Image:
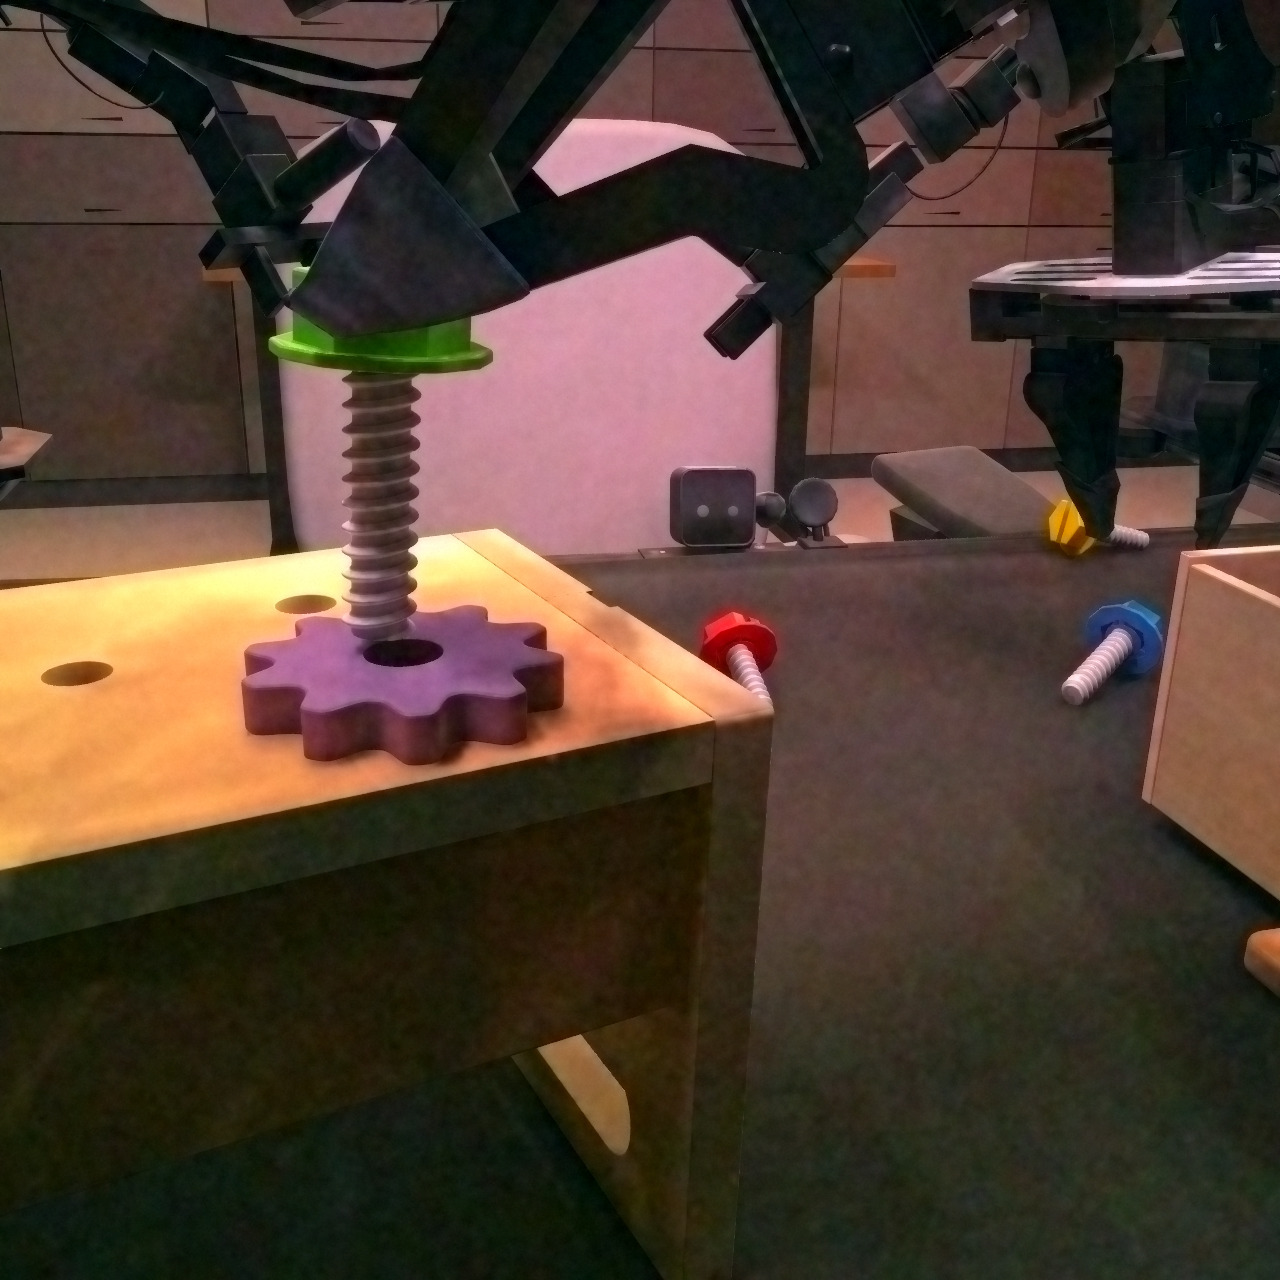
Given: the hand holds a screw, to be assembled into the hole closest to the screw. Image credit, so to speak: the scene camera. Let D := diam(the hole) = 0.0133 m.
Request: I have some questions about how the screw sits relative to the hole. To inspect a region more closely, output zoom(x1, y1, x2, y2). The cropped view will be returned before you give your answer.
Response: zoom(210, 360, 600, 750)
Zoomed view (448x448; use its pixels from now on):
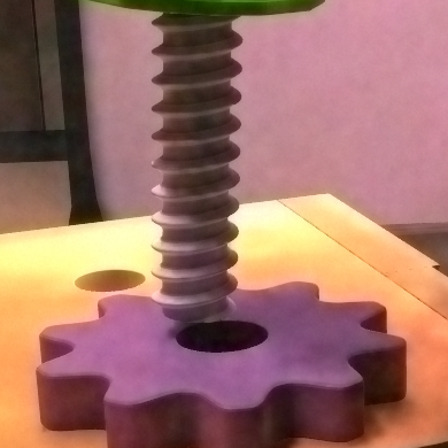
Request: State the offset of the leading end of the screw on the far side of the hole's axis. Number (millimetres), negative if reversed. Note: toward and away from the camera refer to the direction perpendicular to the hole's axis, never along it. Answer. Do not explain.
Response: 3.7
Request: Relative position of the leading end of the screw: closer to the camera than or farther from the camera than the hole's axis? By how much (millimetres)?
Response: Farther, 3.7 mm
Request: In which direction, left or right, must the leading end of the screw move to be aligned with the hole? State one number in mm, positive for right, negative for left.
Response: 3.3
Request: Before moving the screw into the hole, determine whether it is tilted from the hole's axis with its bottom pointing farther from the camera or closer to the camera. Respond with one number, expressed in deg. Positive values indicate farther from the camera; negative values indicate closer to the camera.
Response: -1
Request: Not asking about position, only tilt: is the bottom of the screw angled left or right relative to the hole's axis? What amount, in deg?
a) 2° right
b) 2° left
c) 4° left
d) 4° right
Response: c
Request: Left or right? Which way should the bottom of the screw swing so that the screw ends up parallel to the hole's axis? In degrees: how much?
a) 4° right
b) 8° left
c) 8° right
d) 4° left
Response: a
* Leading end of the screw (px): (198, 312)
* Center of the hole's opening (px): (222, 335)
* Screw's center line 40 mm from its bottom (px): (201, 42)
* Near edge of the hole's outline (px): (223, 352)
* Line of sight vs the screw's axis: 71°
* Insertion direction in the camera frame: [-0.01, 0.94, 0.35]
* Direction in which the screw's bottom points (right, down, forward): [-0.08, 0.94, 0.33]
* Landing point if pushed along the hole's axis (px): (199, 327)
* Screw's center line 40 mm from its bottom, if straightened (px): (183, 43)
